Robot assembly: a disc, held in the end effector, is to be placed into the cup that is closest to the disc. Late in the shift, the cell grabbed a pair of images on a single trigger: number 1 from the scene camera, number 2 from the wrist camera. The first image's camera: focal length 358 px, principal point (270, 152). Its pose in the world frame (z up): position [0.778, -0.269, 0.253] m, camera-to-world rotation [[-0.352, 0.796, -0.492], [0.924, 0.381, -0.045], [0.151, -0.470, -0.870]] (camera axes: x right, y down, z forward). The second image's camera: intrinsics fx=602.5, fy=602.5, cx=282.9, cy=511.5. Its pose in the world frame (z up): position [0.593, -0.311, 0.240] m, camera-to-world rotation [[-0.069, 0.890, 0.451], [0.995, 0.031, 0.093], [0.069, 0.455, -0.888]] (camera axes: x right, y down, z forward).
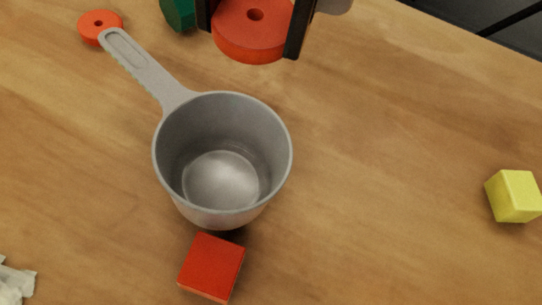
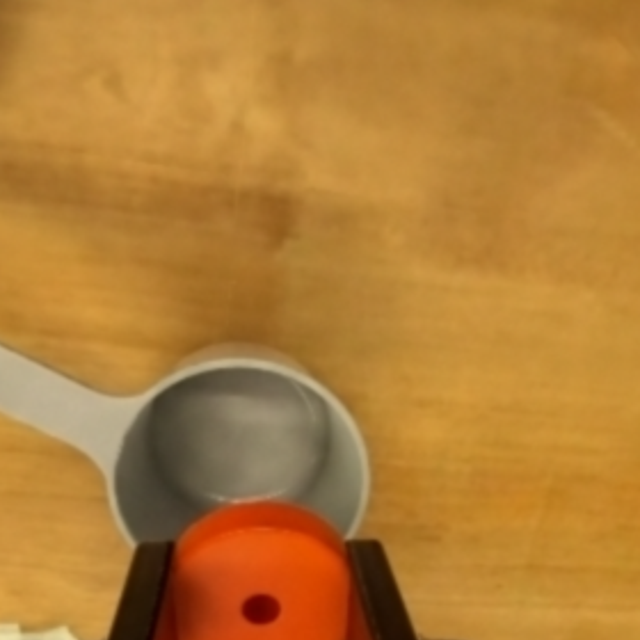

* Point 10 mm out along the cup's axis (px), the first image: (225, 138)
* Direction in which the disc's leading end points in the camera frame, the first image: [-0.11, 0.42, 0.90]
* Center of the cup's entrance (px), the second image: (240, 490)
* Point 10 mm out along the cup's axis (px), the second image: (240, 503)
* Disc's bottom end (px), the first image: (253, 32)
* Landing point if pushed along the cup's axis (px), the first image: (240, 127)
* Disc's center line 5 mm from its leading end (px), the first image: (254, 24)
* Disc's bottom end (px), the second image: (261, 579)

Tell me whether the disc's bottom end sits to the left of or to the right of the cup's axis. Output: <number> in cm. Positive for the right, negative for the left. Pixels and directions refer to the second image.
+0.4

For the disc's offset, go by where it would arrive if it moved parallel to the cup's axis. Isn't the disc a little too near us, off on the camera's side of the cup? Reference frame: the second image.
Yes
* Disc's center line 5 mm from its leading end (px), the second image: (262, 595)
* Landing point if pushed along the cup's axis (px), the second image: (252, 441)
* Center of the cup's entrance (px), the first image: (224, 146)
